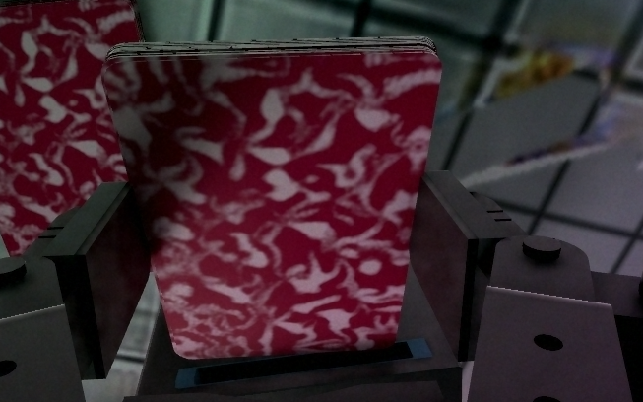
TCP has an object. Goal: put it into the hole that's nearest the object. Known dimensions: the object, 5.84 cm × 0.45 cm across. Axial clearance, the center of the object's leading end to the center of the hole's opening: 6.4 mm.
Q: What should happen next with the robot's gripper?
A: Swing the object's tail end 5 degrees left and 14 degrees away from the camera, pivoting on its leading end. Move the object 4 mm right. Then guide it straight in.
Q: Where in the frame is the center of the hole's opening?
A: (302, 362)
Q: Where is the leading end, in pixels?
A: (285, 347)
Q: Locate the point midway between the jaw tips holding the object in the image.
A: (279, 224)
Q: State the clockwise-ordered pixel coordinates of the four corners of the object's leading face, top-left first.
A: (183, 345), (387, 335), (390, 349), (181, 359)
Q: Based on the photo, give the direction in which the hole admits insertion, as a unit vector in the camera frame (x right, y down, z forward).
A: [0.12, 0.86, 0.49]
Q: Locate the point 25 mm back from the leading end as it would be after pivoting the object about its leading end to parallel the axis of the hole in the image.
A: (271, 273)
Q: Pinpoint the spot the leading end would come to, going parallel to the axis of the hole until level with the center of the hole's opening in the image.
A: (288, 364)
